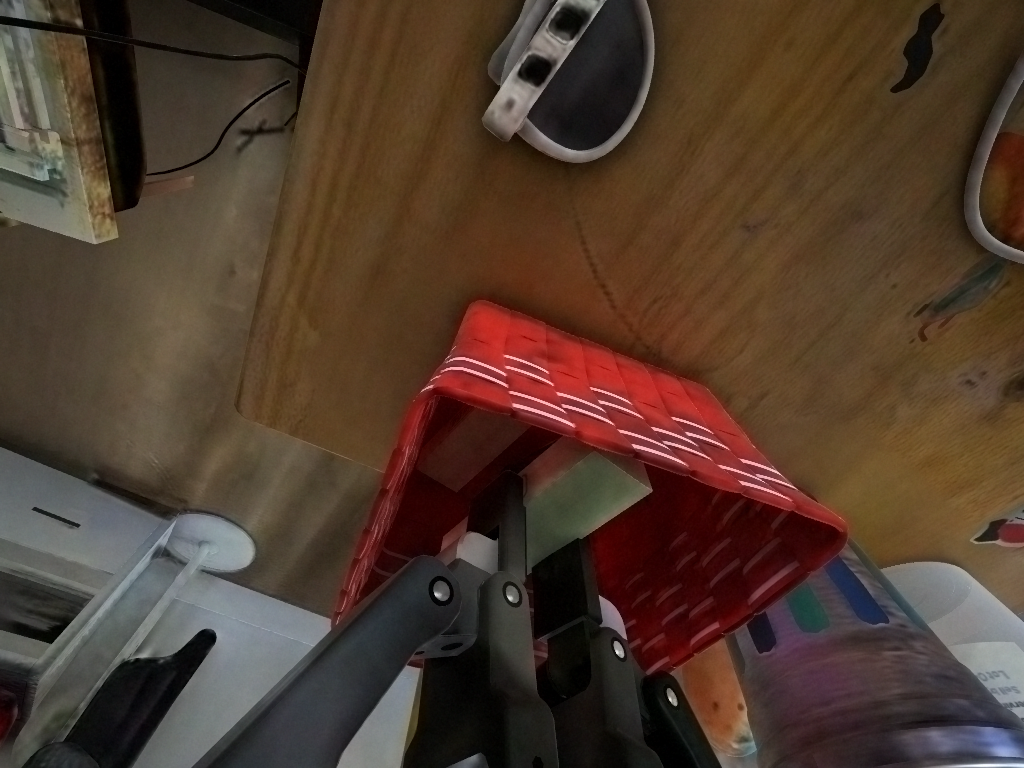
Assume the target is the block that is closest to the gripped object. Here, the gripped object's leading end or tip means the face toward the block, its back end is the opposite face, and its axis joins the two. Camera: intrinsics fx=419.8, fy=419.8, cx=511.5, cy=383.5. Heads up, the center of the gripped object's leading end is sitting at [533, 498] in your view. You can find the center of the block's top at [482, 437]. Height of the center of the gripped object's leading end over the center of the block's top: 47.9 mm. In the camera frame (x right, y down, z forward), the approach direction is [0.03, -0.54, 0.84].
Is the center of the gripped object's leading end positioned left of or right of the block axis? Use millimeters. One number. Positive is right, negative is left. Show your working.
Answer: Leading end at [533, 498], block at [482, 437]
Gap along the axis ≈ 47.9 mm
Pushed straight on, it lands at [532, 415]
Its miss has a component of 48.3 px right
Scale that way ≈ 2.22 px/mm
Offset = 48.3 / 2.22 = 21.8 mm
Final answer: 21.8
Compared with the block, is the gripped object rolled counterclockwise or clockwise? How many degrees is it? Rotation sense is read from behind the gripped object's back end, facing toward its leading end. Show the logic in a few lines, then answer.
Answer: Across its leading end, its midline runs from [506, 482] to [559, 514]
Matched to the block, that would run from [506, 482] to [558, 514]
So it's rolled about 1° counterclockwise
Final answer: Counterclockwise, 1°
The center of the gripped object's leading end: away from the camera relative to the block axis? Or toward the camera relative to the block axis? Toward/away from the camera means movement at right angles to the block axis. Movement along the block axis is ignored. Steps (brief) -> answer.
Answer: Leading end at [533, 498], block at [482, 437]
Gap along the axis ≈ 47.9 mm
Pushed straight on, it lands at [532, 415]
Its miss has a component of 25.5 px toward the camera
Scale that way ≈ 1.75 px/mm
Offset = 25.5 / 1.75 = 14.6 mm
Final answer: Toward
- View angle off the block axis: 40°
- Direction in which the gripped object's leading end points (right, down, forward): [0.03, -0.55, 0.84]
